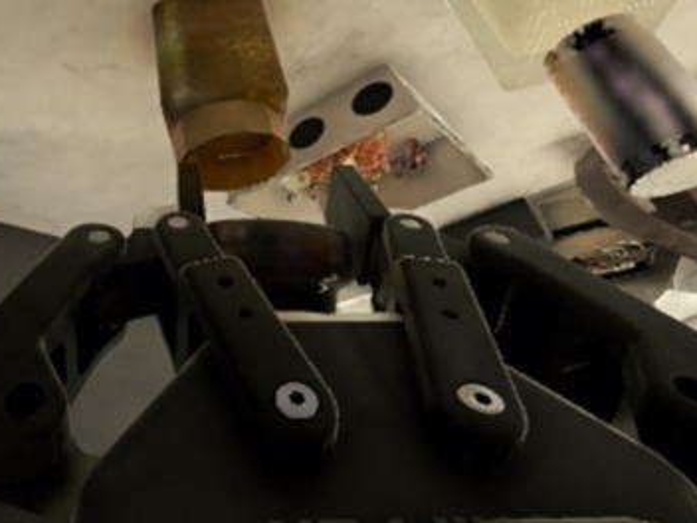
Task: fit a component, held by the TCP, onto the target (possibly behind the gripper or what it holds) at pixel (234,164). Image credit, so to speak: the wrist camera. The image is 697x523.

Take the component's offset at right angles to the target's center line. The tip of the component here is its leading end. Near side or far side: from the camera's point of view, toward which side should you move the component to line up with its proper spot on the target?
Far side

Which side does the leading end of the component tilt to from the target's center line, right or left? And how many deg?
14 deg right

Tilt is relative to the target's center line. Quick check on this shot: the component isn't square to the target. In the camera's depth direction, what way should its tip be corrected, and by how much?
Away from the camera, 12°

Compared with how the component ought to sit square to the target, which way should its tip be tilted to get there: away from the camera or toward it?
Away from the camera

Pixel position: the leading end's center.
(271, 230)

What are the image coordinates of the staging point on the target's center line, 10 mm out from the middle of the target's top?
(240, 190)

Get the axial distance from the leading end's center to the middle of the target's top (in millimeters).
27.1

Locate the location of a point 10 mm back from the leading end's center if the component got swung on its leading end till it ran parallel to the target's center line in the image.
(279, 263)

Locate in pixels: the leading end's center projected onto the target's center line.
(251, 239)

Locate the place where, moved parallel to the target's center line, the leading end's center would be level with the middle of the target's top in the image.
(252, 154)
